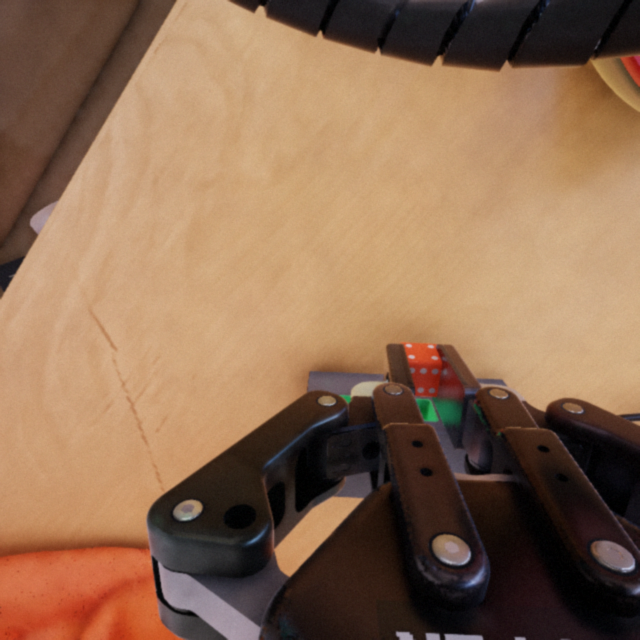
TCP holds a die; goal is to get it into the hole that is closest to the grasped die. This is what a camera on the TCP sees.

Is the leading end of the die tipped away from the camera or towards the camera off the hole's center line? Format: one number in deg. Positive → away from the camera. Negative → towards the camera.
7

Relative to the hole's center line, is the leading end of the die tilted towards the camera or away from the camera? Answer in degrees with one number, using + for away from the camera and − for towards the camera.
7

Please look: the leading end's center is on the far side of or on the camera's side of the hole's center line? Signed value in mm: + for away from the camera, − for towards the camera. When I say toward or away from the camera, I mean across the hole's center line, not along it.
-4.5

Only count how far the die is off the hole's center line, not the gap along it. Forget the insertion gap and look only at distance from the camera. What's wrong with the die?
Too close to the camera.

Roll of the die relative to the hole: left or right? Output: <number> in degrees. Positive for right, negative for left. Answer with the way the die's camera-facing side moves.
-1

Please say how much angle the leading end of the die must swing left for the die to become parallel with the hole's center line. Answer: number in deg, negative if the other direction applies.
-1
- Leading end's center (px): (416, 386)
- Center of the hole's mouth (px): (413, 409)
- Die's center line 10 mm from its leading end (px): (419, 363)
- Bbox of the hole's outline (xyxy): [390, 398, 437, 420]
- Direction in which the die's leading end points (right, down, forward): [-0.02, 0.90, 0.44]
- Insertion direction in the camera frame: [-0.03, 0.94, 0.33]
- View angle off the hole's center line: 61°
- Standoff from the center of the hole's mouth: 12.6 mm
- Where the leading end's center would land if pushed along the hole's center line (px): (413, 414)
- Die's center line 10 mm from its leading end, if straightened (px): (419, 362)
